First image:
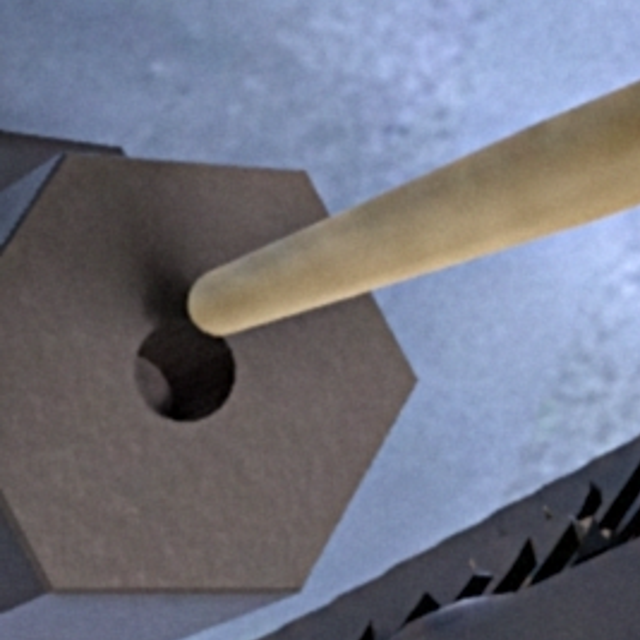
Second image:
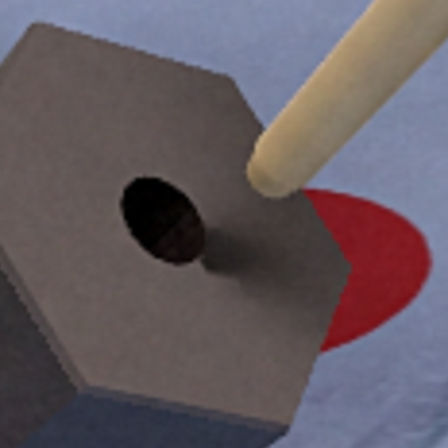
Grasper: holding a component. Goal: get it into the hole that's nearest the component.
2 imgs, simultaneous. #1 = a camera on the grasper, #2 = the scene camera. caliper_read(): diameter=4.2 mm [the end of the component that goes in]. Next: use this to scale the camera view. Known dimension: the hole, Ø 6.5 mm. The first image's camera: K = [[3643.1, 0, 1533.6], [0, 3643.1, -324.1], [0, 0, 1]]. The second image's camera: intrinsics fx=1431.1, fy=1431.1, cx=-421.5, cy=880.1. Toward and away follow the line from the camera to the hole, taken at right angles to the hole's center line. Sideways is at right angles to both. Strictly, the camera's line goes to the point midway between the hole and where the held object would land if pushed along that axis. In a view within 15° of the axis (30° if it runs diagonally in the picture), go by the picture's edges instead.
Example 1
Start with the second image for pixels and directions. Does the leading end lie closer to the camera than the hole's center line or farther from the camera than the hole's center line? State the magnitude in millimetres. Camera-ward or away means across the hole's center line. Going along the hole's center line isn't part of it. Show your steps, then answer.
The second image: leading end at x=266, y=179, hole at x=163, y=220
The first image: leading end at x=212, y=305, hole at x=185, y=370
Let g be the gap along the axis, d the offset away from the second image's camera, and s the offset downward in the second image
s ≈ 2.6 mm
In the second image it looks 5.3 mm out along the axis: 0.82 g + 0.57 d - 0.01 s = 5.3
In the first image it looks 3.0 mm out along the axis: 0.42 g - 0.65 d + 0.63 s = 3.0
Solving: g = 5.5 mm, d = 1.5 mm
So: farther, 1.5 mm
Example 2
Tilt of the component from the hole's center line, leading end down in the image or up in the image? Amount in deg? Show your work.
Leading end at x=266, y=179
10 mm back along its center line: x=395, y=36
If it were straight, that would be at x=406, y=50
The difference has a component of 17.4 px up in the image
At about 18.47 px/mm, that's 17.4 / 18.47 = 0.9 mm
Its tail end leans asin(0.9 / 10) = 5° that way, so its leading end points down in the image
So: down, 5°
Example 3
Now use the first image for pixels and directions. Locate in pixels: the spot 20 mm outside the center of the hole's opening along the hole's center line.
x=322, y=299
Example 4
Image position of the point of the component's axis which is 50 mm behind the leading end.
x=561, y=172
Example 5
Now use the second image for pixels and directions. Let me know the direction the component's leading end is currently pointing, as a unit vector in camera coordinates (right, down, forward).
[-0.27, 0.33, 0.91]
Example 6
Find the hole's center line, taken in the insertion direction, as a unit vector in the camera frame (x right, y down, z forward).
[-0.32, 0.25, 0.91]
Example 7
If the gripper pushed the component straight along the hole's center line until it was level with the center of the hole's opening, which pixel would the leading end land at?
x=201, y=240
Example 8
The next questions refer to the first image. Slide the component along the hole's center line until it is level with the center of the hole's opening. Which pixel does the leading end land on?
x=175, y=325
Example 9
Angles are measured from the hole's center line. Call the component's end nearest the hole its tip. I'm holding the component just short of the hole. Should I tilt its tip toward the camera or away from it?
Toward the camera.
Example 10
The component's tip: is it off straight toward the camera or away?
Away, by 5°.
